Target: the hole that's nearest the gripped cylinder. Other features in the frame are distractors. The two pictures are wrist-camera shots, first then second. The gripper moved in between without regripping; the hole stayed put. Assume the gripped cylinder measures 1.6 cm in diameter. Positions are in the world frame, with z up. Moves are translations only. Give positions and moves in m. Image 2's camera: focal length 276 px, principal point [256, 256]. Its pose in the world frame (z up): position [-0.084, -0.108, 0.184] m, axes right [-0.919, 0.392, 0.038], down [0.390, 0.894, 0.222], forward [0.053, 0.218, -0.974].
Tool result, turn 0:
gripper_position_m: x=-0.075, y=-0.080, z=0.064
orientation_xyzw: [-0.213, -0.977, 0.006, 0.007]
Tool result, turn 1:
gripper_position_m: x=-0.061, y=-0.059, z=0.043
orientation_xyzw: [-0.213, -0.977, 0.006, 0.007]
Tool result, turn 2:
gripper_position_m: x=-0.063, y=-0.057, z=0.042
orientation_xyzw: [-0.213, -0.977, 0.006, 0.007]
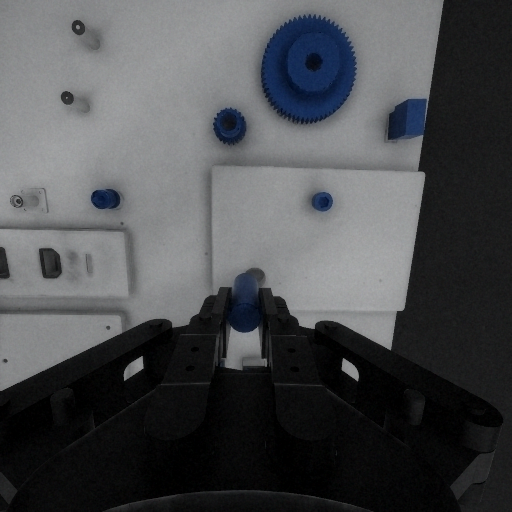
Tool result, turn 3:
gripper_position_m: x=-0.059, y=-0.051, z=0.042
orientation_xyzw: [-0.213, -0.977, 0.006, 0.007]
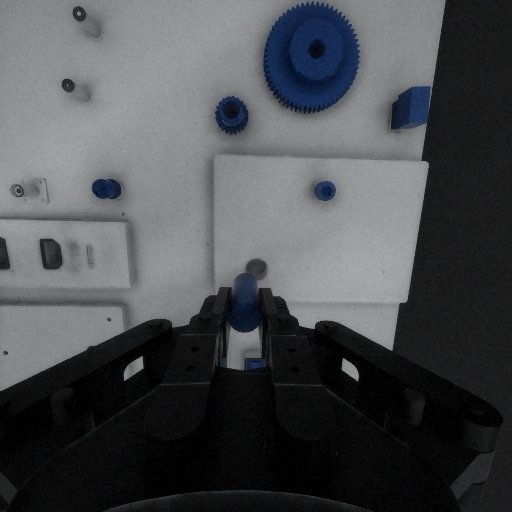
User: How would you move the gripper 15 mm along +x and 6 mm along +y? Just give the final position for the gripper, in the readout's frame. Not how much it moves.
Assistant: x=-0.044, y=-0.045, z=0.042
